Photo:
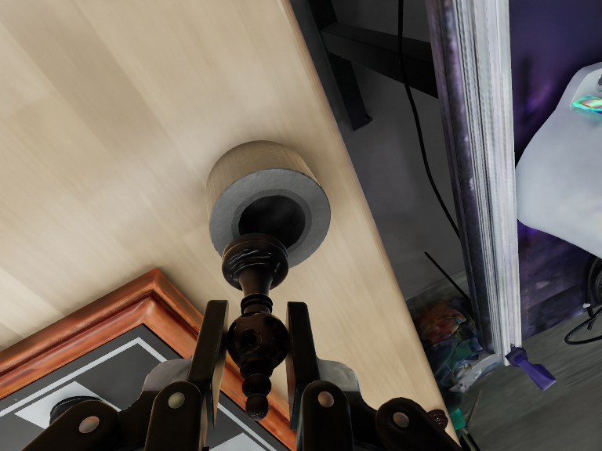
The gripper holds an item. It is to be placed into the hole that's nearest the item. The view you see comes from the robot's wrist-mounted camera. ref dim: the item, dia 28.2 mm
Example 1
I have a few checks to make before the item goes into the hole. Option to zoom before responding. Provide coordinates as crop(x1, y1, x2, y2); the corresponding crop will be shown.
crop(100, 111, 440, 451)
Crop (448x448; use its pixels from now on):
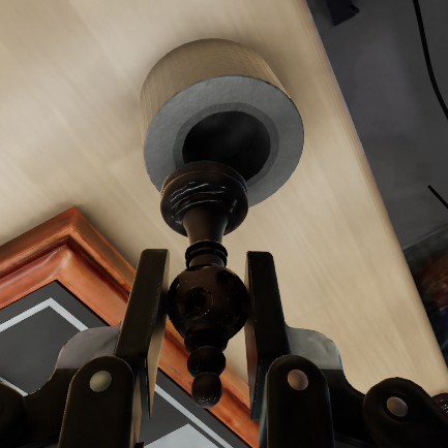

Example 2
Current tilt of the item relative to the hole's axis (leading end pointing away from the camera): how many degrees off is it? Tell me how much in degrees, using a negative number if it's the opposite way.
-5

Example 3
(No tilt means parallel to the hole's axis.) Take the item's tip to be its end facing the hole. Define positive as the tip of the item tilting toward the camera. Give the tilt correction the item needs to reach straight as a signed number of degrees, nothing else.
-5

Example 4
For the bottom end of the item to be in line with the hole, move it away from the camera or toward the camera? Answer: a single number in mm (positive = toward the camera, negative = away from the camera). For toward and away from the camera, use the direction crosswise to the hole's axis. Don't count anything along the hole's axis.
7

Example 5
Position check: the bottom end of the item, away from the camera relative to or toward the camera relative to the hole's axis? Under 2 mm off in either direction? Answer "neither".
away

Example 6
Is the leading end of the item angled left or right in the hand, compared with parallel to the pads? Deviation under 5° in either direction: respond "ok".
ok

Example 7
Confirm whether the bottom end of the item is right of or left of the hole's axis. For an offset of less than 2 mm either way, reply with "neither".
left

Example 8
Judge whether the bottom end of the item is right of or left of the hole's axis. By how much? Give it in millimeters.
left, 11 mm

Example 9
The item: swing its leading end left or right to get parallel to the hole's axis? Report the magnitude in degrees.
left, 9°

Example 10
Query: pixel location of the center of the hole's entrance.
(227, 150)

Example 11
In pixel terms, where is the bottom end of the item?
(204, 191)

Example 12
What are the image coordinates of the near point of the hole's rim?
(216, 112)

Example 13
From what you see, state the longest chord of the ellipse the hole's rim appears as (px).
90 px

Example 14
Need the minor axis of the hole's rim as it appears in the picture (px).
74 px

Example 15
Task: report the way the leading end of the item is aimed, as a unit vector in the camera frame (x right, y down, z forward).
[-0.10, -0.62, 0.78]

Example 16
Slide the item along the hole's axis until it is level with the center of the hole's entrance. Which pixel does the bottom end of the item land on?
(200, 176)

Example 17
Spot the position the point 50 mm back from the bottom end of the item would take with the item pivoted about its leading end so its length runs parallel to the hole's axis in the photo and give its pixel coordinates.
(234, 310)
